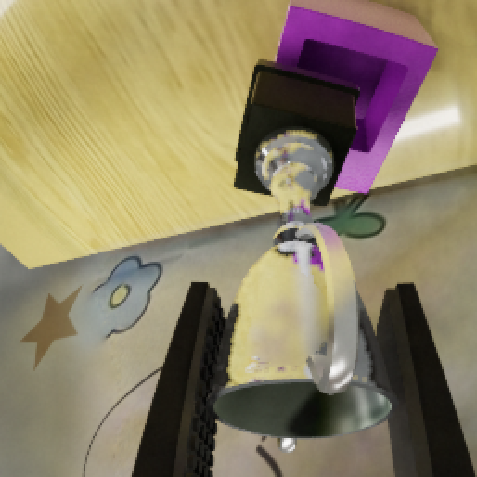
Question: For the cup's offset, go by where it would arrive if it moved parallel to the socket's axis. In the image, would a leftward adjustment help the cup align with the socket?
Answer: No
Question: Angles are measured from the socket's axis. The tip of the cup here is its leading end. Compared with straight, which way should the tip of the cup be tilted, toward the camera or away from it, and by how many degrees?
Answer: Toward the camera, 6.2°
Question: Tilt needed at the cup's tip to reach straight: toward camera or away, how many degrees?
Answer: Toward, 6.2°
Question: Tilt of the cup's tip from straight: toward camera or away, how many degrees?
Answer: Away, 6.2°
